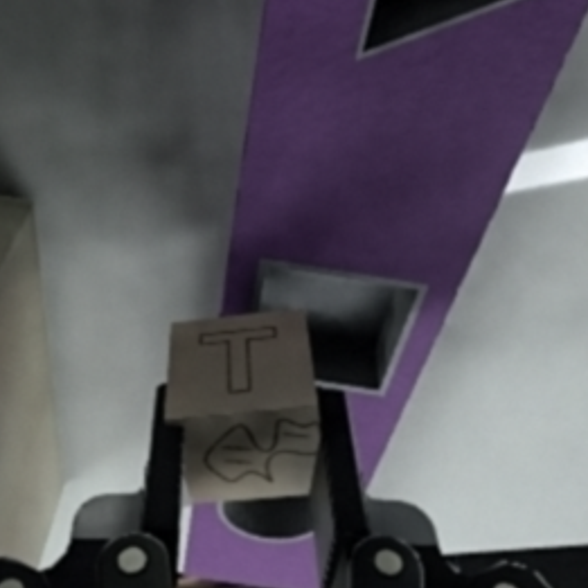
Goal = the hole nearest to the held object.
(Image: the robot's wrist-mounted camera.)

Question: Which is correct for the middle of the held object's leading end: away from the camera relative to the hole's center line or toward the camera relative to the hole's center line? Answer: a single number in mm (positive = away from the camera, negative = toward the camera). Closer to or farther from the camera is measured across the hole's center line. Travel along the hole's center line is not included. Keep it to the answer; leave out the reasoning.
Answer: +0.7
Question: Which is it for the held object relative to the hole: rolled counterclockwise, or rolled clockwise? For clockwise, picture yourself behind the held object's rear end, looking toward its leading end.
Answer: counterclockwise
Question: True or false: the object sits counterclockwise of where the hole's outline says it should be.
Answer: True.
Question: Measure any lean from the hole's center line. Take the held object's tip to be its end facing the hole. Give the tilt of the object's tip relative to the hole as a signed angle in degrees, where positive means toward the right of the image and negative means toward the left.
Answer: -6°
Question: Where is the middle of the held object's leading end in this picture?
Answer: [245, 361]
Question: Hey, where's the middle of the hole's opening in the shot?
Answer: [327, 332]
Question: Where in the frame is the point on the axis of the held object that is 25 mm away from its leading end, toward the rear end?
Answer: [247, 443]
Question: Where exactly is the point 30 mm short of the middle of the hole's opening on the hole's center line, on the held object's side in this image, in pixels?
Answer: [327, 425]
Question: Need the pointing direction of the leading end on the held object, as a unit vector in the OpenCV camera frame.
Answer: [-0.01, -0.72, 0.69]
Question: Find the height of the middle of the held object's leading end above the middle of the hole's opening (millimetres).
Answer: 10.9 mm
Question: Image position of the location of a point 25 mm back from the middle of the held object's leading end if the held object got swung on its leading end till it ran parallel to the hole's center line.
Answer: [236, 443]
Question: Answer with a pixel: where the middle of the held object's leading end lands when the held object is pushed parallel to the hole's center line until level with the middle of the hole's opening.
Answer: [249, 330]
